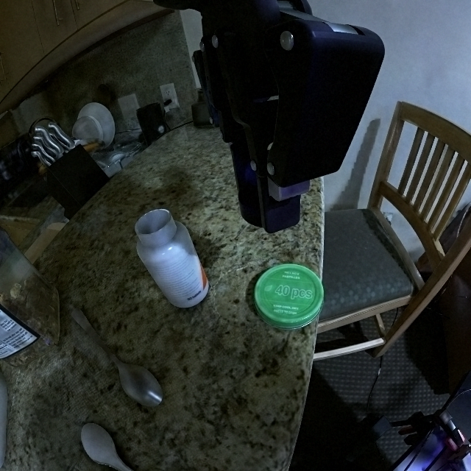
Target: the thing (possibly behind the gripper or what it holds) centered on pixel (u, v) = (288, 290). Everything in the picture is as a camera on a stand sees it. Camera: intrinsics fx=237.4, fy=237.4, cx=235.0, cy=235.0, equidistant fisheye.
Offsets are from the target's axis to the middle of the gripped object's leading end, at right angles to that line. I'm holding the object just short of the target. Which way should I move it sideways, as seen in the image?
Right.
